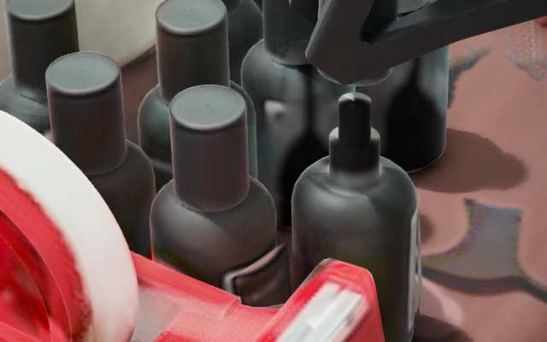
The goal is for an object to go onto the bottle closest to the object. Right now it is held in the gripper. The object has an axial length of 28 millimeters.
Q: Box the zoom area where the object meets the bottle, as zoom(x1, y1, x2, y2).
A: zoom(300, 20, 410, 130)
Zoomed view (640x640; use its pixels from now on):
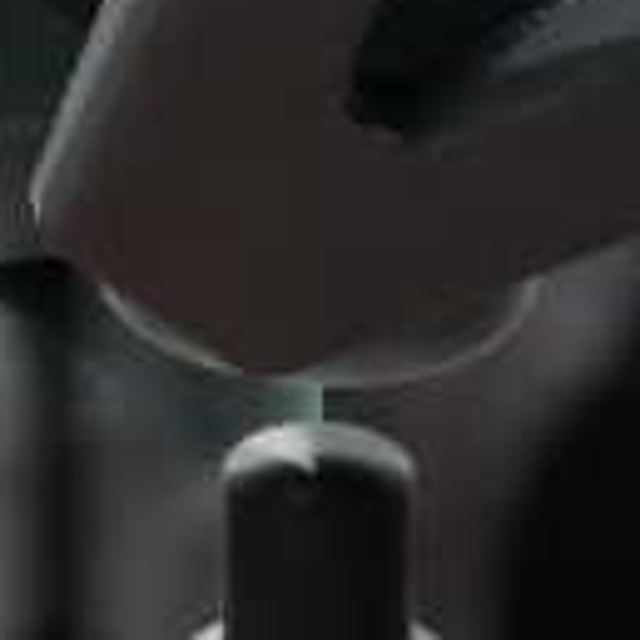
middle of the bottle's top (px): (317, 475)
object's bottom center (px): (312, 271)
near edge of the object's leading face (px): (312, 392)
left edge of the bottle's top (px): (219, 475)
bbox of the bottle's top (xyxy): [220, 421, 414, 529]
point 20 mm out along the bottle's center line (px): (319, 111)
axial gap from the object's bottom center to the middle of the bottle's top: 11.6 mm
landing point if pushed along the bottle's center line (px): (312, 479)
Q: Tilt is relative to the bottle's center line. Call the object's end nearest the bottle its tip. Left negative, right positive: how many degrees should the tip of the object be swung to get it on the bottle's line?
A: 3°
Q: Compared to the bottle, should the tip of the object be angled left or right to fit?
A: Right.
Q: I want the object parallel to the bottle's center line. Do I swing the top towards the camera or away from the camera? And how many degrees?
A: 1° towards
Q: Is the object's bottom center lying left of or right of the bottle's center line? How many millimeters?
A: 0.2 mm left
